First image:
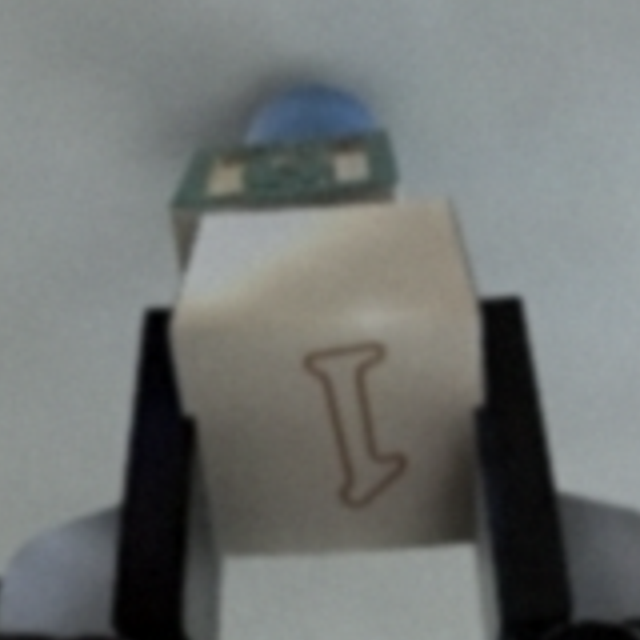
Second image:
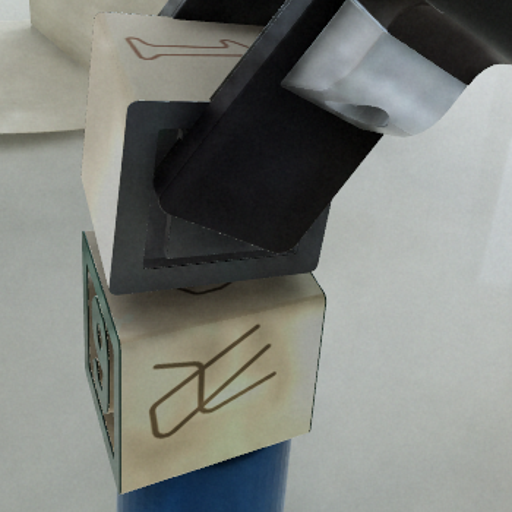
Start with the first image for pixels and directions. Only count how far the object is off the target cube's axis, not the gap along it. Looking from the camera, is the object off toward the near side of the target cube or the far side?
Near side
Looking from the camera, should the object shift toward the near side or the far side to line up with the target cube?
Far side
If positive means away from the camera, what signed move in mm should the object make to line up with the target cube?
+0.6 mm
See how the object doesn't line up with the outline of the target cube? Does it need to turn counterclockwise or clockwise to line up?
counterclockwise
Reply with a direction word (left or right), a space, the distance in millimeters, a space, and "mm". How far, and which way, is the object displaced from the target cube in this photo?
right 4.8 mm
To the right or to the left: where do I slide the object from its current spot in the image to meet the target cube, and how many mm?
To the left, 4.8 mm
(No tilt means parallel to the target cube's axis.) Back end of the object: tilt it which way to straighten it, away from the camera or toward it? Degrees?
Toward the camera, 6°
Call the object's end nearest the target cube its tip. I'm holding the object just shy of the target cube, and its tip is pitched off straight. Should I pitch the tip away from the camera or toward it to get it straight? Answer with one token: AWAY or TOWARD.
AWAY
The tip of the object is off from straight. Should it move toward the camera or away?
away
